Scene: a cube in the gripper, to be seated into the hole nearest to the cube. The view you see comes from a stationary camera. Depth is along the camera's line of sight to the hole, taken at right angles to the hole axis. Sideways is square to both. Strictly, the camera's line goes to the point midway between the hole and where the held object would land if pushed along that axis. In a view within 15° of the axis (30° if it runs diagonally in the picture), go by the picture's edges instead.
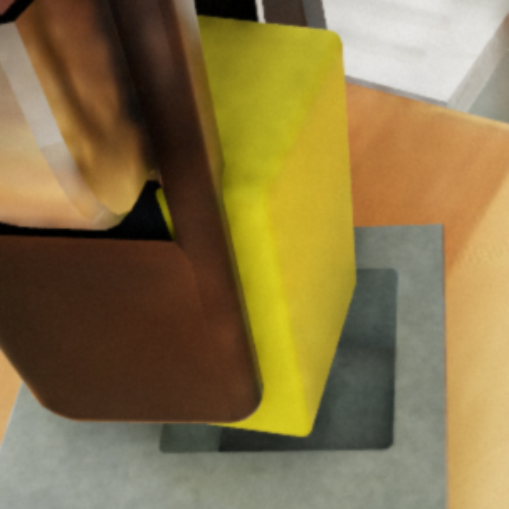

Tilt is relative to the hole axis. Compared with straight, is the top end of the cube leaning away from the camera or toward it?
Away
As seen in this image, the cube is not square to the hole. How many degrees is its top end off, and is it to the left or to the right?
8 degrees, to the right
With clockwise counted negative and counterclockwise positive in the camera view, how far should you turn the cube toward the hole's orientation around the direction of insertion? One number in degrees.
+8°
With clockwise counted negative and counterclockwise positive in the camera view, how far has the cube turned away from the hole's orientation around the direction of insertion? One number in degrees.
-8°
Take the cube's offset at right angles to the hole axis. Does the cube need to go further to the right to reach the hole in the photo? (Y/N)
Y
